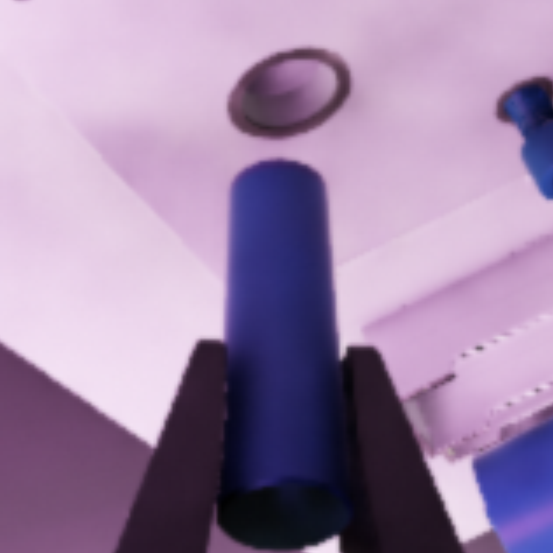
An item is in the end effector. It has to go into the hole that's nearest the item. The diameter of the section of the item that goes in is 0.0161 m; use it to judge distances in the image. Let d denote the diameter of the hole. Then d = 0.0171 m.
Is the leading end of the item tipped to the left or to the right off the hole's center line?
right
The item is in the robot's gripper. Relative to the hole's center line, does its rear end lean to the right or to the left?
left
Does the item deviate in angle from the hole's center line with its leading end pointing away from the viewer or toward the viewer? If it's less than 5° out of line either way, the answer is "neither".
away
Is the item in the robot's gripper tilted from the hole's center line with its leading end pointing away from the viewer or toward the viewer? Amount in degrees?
away, 9°
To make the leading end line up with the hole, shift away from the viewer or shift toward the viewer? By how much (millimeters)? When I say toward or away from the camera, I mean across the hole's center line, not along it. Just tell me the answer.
toward, 5.2 mm
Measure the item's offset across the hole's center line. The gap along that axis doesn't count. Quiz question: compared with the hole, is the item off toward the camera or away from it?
Away from it
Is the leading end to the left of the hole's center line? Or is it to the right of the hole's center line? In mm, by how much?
left, 6.9 mm
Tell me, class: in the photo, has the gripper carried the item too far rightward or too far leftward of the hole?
It has carried it too far leftward.
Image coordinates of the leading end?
[278, 192]
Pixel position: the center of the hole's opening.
[290, 95]
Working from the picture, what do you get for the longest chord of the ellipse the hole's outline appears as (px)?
101 px
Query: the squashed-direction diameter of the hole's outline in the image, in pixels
66 px
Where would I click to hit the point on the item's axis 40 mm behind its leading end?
[284, 438]
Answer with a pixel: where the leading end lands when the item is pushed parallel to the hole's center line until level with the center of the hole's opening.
[258, 127]
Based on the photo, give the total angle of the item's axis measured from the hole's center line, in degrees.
15°
